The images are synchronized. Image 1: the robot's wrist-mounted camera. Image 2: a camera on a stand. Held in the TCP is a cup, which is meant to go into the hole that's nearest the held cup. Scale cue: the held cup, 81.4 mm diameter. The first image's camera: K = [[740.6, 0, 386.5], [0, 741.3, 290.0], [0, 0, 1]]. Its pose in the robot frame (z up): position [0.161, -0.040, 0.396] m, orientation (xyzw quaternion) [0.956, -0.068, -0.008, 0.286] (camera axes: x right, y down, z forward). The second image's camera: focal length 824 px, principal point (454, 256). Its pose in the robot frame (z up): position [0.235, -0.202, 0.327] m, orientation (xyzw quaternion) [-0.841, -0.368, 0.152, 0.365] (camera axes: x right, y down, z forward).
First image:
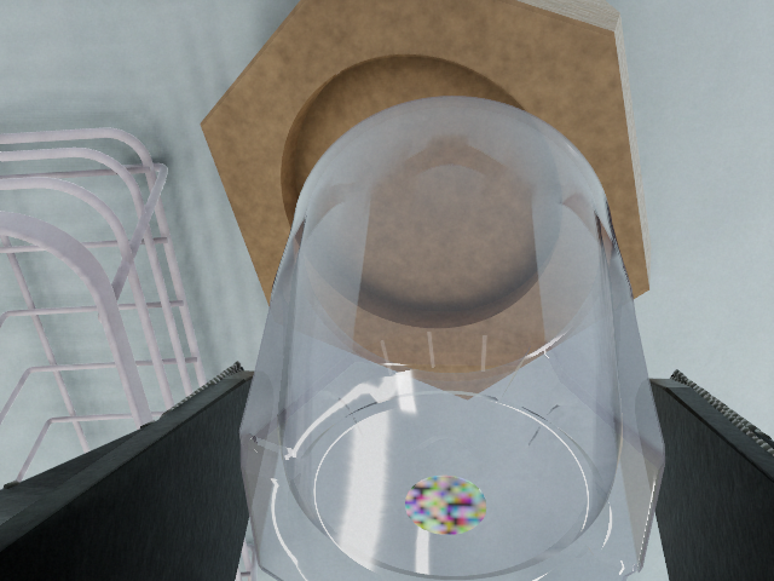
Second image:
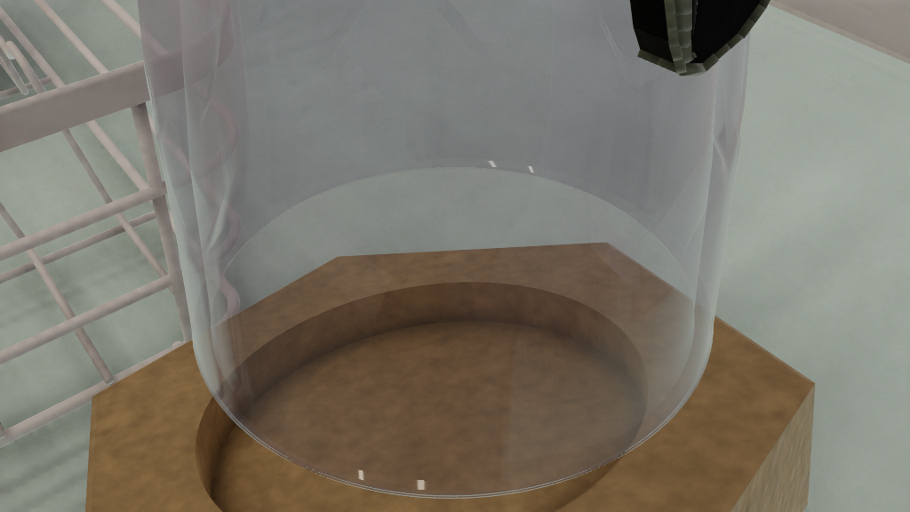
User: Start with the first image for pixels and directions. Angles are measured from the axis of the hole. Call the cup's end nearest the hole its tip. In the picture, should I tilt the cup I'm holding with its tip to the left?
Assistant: No

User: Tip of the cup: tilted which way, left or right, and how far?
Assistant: 13° to the left
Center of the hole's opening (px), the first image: (413, 203)
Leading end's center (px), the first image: (449, 251)
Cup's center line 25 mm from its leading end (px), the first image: (448, 301)
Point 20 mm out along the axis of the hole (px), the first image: (393, 231)
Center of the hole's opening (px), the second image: (420, 387)
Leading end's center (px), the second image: (452, 295)
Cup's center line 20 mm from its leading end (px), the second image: (451, 190)
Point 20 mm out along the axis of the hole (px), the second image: (403, 297)
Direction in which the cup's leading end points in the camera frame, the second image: [0.01, 0.80, 0.60]
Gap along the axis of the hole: 26.8 mm
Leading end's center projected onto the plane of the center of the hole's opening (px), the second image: (473, 428)
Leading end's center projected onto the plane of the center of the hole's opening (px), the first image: (472, 211)

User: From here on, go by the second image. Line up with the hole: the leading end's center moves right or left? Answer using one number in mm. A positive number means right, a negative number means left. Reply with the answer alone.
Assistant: -8.4

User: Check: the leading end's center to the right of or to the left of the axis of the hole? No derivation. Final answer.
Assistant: Right

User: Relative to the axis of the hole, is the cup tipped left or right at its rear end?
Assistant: Right
